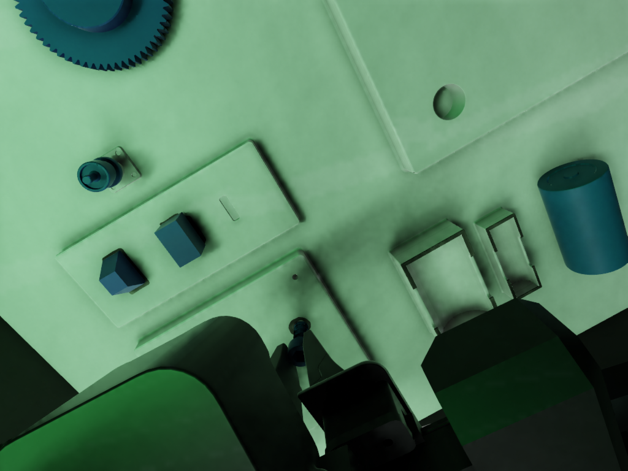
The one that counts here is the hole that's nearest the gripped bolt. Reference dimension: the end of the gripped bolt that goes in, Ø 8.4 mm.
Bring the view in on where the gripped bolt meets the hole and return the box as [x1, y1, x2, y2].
[260, 290, 360, 390]
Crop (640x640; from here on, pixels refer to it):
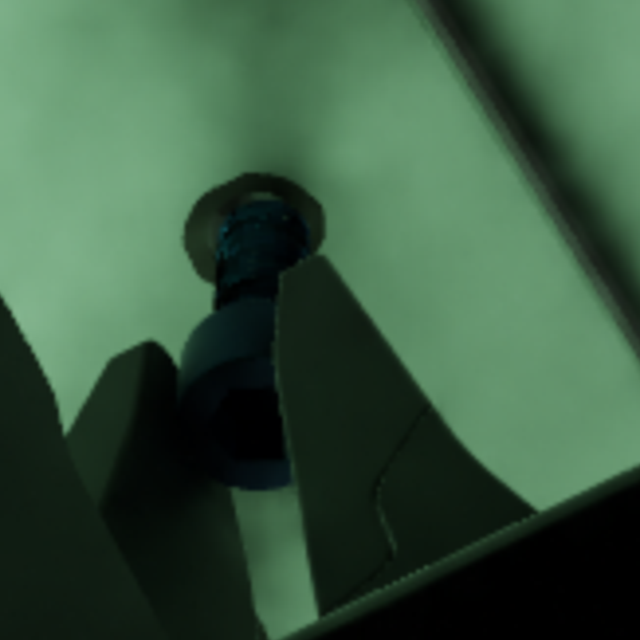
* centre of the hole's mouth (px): (254, 235)
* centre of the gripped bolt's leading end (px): (264, 236)
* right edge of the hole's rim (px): (302, 225)
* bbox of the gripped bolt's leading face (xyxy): [218, 196, 310, 276]
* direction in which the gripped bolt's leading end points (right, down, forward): [-0.02, -0.31, 0.95]
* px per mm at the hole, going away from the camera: 9.5
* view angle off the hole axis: 32 deg
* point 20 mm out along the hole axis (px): (276, 362)
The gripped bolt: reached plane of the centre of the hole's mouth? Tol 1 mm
no
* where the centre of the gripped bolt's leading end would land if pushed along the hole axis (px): (259, 210)
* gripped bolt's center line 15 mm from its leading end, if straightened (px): (281, 332)
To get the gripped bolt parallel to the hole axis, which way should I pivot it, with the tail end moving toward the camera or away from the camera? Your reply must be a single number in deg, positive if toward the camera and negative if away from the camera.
-1
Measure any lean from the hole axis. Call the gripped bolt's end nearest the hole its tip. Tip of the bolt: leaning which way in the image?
Right
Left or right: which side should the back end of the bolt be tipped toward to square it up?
Right
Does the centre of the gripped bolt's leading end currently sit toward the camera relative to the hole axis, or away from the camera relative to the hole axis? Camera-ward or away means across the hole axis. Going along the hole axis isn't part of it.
toward
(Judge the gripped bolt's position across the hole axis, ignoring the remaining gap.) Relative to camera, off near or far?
Near
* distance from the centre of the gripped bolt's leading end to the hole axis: 2.5 mm
